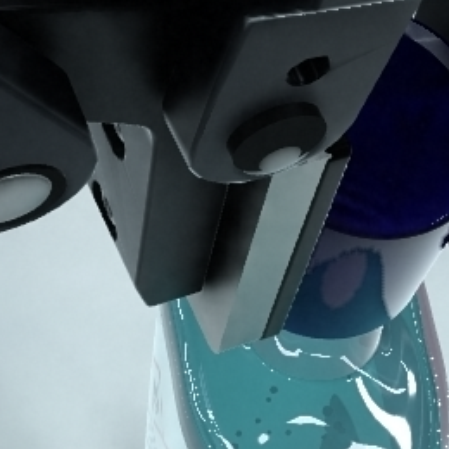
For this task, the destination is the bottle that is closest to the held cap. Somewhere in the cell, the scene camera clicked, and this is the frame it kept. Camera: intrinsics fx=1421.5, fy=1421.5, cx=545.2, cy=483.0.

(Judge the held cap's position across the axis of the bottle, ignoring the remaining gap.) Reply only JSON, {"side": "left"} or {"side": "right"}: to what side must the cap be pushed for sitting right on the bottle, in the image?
{"side": "right"}
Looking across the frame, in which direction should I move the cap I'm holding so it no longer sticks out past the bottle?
To the right.
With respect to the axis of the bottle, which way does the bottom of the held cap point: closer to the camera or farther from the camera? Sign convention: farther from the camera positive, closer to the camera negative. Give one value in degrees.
11
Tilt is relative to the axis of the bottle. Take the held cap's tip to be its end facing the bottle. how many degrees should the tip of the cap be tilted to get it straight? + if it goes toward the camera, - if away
+11°
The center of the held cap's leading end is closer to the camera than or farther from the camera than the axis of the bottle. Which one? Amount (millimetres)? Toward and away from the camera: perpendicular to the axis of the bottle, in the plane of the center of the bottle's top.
Farther, 2 mm
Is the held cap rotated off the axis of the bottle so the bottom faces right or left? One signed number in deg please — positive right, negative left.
-4
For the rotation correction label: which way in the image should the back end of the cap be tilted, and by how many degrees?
Left, 4°
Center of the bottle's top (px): (313, 323)
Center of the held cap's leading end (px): (321, 241)
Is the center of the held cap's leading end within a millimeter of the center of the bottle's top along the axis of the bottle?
No
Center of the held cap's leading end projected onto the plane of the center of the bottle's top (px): (306, 306)
